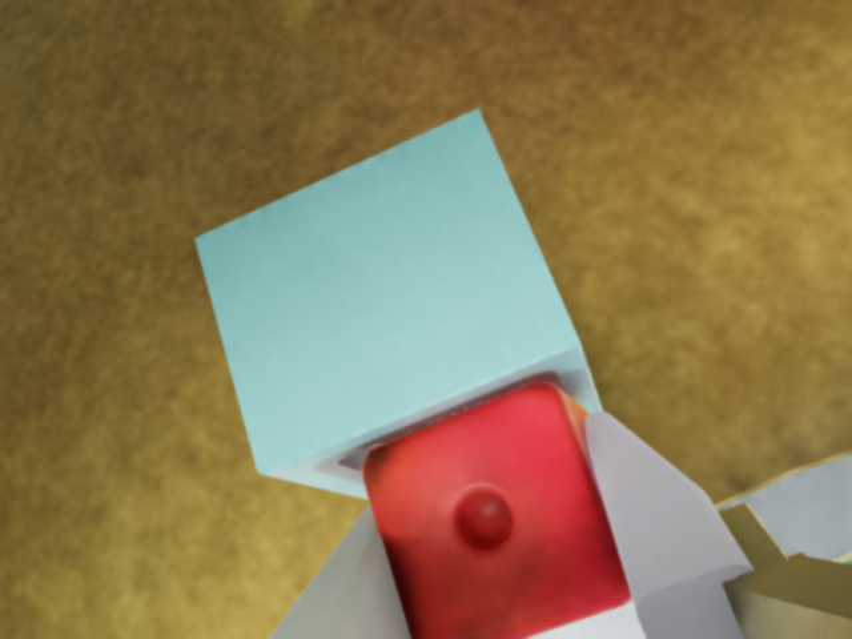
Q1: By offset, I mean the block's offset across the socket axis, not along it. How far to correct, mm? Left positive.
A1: 4.2 mm
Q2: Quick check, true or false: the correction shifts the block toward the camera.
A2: False
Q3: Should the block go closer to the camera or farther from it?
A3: Farther
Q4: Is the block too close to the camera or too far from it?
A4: Too close
